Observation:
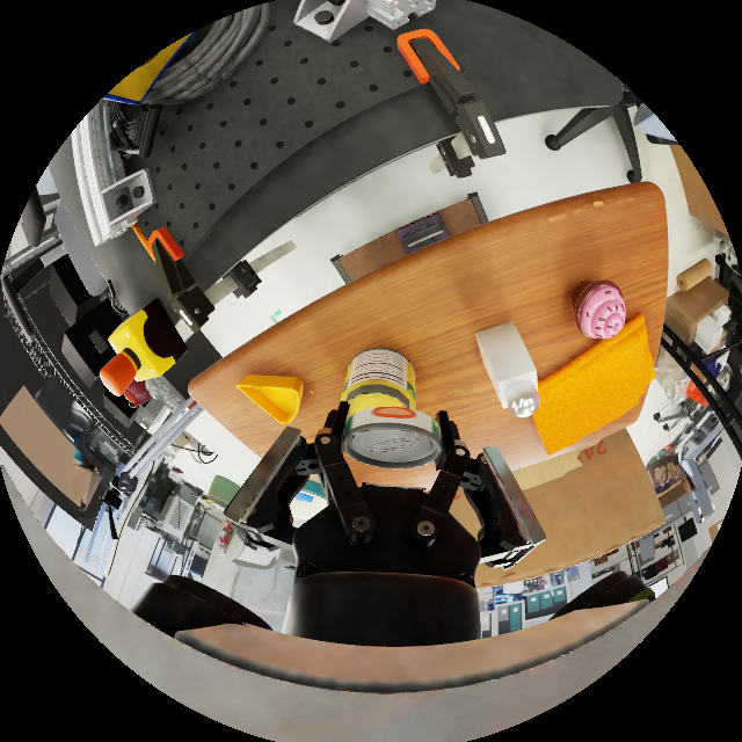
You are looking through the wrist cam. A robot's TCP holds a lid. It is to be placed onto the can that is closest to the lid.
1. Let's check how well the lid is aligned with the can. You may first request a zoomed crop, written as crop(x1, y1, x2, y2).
crop(300, 280, 490, 470)
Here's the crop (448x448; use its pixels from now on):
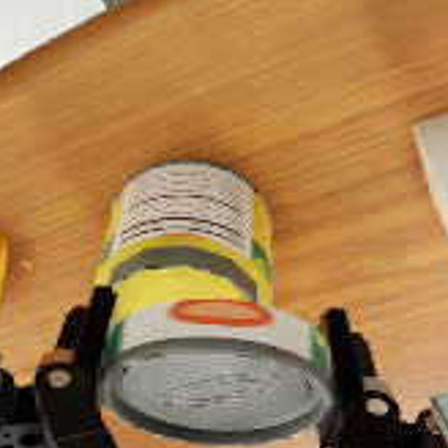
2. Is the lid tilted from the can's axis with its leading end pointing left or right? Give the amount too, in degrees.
Right, 0.1 degrees
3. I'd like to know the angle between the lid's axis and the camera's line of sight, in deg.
62.3 degrees
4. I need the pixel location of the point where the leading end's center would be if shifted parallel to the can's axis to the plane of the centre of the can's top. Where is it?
(222, 279)
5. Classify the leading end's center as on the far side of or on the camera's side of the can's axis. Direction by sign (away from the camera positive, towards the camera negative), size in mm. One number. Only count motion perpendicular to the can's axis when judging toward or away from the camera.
-22.2
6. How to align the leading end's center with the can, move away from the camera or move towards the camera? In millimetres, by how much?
Away, 22.2 mm
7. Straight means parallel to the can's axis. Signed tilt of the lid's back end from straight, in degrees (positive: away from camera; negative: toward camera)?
+9.3°
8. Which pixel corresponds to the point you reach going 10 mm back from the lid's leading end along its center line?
(215, 392)
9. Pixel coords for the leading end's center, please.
(217, 360)
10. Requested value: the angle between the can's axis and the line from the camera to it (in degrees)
49.8 degrees
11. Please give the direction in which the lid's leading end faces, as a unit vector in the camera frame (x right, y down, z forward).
[0.11, -0.75, 0.65]
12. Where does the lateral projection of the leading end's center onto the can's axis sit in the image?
(170, 399)
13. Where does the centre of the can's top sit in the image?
(179, 322)
